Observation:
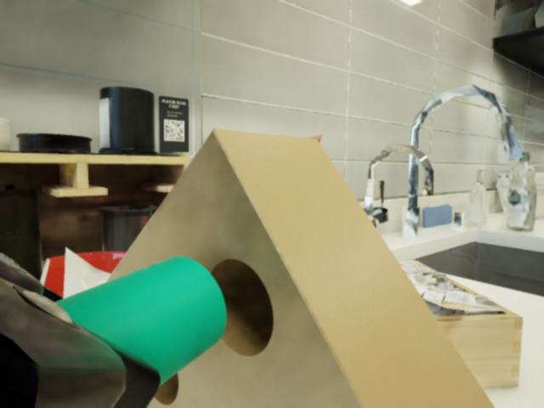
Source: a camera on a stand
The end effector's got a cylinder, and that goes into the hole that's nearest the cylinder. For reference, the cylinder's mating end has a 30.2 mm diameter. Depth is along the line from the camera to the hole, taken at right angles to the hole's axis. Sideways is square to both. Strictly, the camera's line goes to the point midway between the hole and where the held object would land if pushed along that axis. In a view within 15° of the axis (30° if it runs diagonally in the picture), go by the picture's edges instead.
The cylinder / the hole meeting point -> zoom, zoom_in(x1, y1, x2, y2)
zoom_in(30, 108, 330, 408)
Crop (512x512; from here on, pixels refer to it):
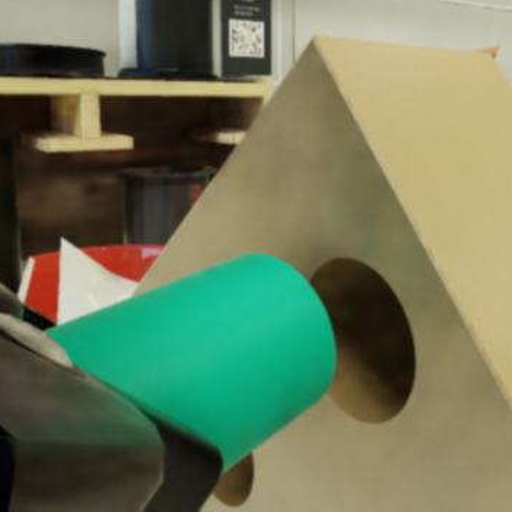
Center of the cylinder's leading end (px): (272, 331)
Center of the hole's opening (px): (353, 339)
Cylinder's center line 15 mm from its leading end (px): (205, 369)
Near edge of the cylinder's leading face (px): (327, 308)
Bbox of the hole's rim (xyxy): [301, 257, 415, 422]
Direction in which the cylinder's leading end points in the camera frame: [0.52, -0.18, 0.84]
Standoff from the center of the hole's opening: 13.6 mm
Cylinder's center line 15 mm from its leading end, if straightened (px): (194, 356)
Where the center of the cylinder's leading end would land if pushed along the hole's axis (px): (330, 312)
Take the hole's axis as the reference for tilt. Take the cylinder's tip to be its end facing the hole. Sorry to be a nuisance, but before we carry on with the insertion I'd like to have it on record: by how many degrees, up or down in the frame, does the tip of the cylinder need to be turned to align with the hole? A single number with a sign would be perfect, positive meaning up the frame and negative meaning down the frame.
-10°
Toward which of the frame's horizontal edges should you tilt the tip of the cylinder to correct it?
Toward the bottom edge
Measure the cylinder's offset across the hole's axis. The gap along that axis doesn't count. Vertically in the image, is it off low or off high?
High
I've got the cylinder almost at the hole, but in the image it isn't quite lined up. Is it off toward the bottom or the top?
top
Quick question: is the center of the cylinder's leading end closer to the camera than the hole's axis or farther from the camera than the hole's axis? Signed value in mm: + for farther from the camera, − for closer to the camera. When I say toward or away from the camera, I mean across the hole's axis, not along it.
4.3
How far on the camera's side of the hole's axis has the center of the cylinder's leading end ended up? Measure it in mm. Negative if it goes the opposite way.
-4.3
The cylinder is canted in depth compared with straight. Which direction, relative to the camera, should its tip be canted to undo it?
Toward the camera
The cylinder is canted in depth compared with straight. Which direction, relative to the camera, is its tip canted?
Away from the camera
